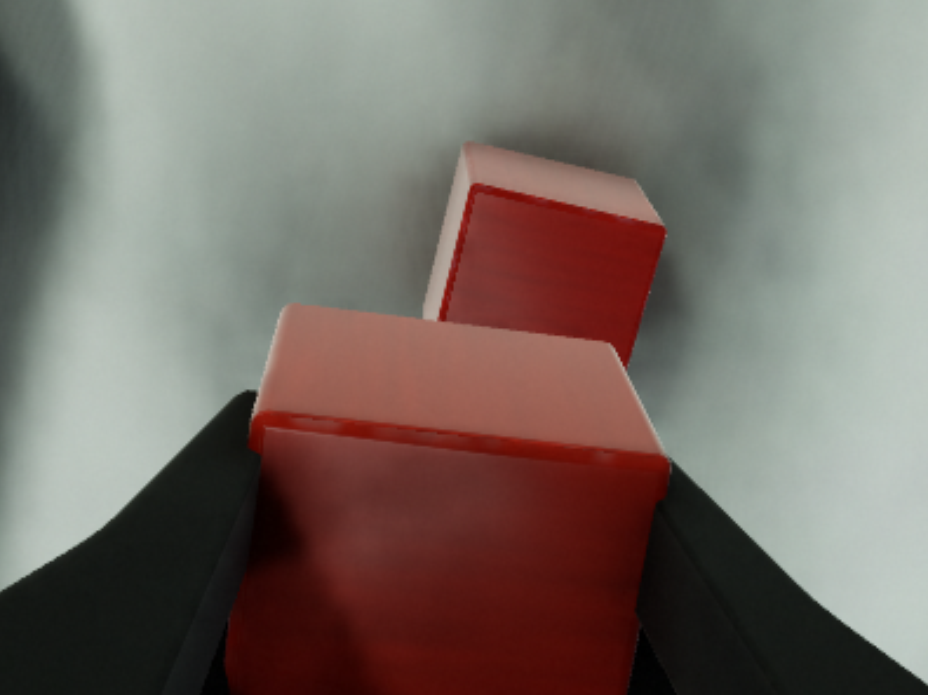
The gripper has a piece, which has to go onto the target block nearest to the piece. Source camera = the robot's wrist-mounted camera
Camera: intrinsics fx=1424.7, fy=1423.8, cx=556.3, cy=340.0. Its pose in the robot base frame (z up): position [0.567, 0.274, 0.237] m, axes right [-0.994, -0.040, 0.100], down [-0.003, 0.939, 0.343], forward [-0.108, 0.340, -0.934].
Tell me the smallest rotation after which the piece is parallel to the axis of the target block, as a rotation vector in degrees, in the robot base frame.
[-3, 0, 0]

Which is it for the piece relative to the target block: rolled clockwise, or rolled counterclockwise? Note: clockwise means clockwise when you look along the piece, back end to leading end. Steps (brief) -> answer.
Across its leading end, its midline runs from (264, 456) to (588, 491)
Matched to the target block, that would run from (266, 443) to (585, 504)
So it's rolled about 5° counterclockwise
=> Counterclockwise

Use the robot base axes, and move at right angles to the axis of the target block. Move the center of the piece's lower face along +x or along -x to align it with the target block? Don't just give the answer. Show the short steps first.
Move right ≈ 17.1 mm, along [-0.98, -0.19, 0.00]
Move farther from the camera ≈ 12.7 mm, along [-0.19, 0.98, 0.00]
x: 17.1 × -0.98 + 12.7 × -0.19 = -19.2 mm
=> -x

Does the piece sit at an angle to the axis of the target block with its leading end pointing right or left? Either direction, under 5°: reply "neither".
neither

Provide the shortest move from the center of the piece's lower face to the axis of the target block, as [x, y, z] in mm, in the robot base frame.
[-19.2, 9.2, 0.0]

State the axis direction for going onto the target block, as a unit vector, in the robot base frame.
[0.00, 0.00, -1.00]

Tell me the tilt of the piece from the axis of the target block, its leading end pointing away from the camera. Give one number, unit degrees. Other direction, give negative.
+3

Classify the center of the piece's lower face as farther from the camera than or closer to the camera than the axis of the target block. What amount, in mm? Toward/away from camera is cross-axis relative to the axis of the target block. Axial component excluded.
12.7 mm closer

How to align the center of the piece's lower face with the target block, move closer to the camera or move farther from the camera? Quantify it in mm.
12.7 mm farther

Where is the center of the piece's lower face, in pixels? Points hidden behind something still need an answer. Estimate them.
(429, 474)

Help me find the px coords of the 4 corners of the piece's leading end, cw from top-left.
(282, 298), (615, 339), (562, 634), (247, 605)

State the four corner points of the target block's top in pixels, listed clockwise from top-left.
(470, 182), (670, 227), (615, 416), (423, 377)

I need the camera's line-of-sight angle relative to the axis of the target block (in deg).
19

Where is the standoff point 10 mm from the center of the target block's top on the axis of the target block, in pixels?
(552, 325)

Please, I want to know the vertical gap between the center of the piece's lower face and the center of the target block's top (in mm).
79.9

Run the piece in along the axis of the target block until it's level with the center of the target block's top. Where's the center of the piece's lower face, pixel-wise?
(420, 244)

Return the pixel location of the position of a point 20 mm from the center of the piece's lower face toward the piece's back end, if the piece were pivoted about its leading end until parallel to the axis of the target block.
(433, 576)

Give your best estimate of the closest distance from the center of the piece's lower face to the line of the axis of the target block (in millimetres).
21.3
